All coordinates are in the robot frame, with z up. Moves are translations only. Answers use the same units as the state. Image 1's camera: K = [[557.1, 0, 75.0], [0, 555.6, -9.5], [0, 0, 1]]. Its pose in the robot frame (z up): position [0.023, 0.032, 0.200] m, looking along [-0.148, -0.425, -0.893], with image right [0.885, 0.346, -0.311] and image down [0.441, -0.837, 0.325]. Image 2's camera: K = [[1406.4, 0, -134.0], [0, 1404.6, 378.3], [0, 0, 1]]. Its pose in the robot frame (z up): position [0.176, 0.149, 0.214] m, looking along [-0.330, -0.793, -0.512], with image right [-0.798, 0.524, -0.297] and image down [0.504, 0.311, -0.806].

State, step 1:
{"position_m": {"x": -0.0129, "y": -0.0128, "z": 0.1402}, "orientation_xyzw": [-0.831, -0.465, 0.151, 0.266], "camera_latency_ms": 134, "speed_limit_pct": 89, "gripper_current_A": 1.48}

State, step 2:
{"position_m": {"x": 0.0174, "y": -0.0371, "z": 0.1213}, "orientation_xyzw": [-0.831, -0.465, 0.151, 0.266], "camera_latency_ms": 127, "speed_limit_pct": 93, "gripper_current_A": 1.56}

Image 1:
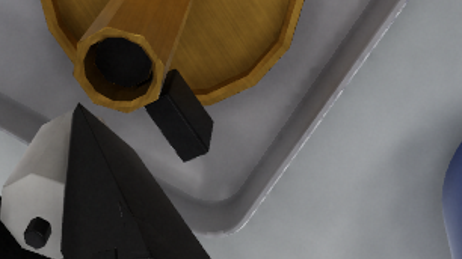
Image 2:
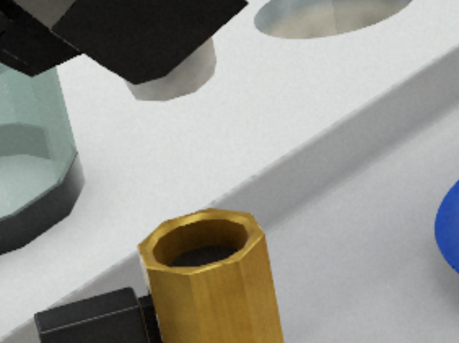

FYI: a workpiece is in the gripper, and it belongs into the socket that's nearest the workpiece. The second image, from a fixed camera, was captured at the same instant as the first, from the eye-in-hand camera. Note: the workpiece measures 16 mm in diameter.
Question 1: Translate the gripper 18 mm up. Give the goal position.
{"x": 0.0174, "y": -0.0371, "z": 0.1393}
